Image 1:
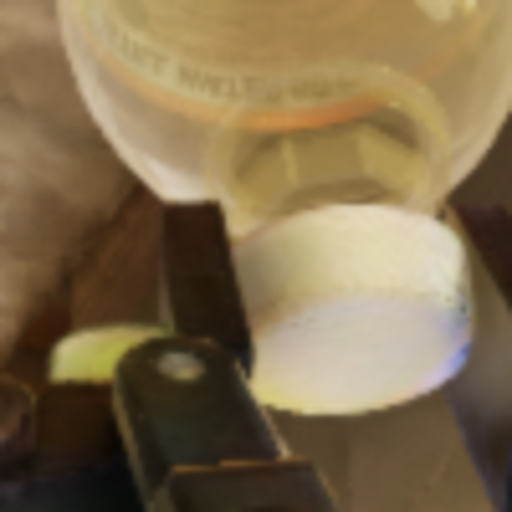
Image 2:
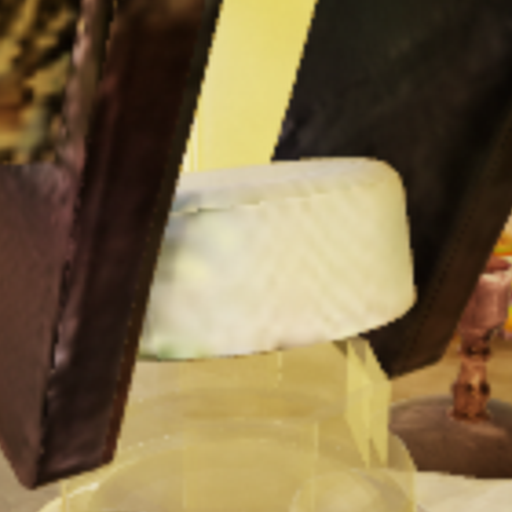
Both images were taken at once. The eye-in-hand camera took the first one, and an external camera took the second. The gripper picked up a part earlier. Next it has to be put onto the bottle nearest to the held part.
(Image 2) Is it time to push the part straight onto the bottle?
No. Swing the part's back end 6° right and 9° towards the camera, pivoting on its leading end. Then slide it straight on.
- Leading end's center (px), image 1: (340, 275)
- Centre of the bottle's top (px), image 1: (340, 242)
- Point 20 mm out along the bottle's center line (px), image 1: (362, 380)
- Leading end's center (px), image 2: (227, 314)
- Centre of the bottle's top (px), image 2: (238, 363)
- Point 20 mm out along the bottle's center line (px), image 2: (240, 111)
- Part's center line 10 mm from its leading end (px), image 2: (214, 190)
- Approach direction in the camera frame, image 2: [0.02, 0.95, 0.31]
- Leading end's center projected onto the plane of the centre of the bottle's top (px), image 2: (227, 356)
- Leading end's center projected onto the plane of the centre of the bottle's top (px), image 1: (336, 252)
